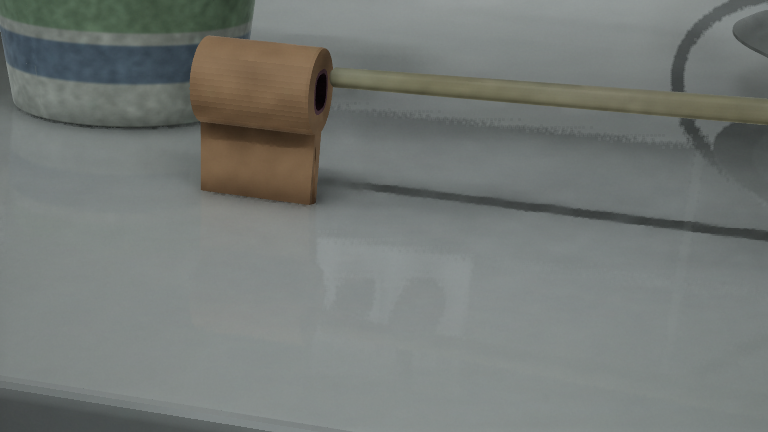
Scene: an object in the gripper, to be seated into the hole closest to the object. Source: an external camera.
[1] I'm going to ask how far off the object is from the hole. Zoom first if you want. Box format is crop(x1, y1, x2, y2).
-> crop(290, 0, 480, 190)
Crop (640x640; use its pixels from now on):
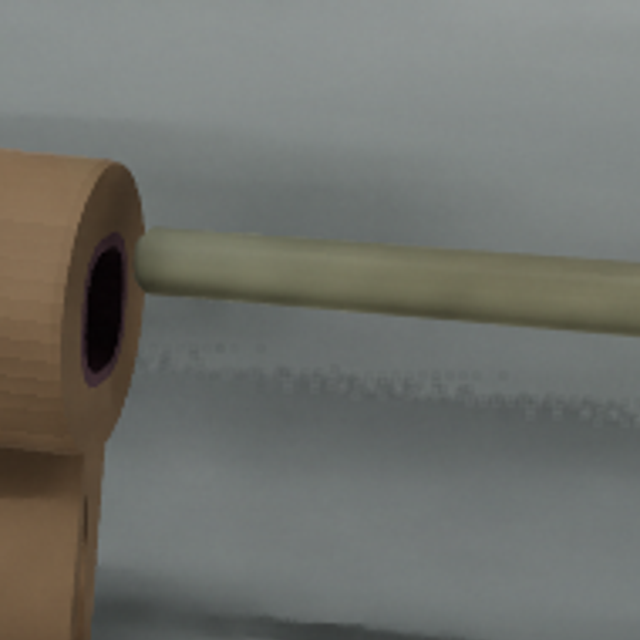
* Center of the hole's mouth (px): (104, 309)
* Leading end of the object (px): (139, 259)
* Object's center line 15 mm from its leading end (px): (395, 280)
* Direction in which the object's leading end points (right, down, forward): [-0.97, -0.10, 0.21]
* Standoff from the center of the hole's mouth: 2.2 mm
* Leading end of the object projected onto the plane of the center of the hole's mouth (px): (102, 255)
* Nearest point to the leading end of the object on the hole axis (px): (140, 313)
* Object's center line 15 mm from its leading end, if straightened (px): (394, 287)
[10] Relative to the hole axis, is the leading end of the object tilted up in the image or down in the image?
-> Down
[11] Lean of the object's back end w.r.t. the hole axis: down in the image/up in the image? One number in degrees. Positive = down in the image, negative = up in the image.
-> -2
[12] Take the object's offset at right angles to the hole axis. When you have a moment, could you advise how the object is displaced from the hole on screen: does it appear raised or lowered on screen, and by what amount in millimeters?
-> Raised, 3.1 mm
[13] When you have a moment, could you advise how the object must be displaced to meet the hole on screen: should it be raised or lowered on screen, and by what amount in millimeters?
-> Lowered, 3.1 mm
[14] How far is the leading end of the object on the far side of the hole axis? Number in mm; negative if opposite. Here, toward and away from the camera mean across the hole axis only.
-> -1.5
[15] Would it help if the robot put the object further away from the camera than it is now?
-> Yes
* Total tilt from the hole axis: 2 degrees
